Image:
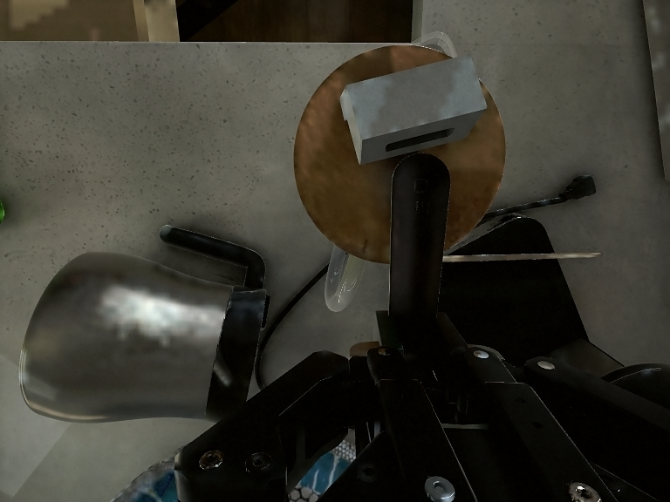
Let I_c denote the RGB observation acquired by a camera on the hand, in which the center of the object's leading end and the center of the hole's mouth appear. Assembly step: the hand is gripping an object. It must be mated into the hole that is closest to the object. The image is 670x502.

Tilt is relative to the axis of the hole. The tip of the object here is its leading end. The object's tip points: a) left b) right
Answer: b

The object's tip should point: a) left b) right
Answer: a

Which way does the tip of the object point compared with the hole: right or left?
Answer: Right

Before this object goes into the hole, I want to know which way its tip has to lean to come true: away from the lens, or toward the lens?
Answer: Away from the lens

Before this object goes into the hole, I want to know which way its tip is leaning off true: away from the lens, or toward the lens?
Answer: Toward the lens

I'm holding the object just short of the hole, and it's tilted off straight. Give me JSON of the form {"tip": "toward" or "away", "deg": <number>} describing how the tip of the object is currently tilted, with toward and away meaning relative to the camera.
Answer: {"tip": "toward", "deg": 5.4}
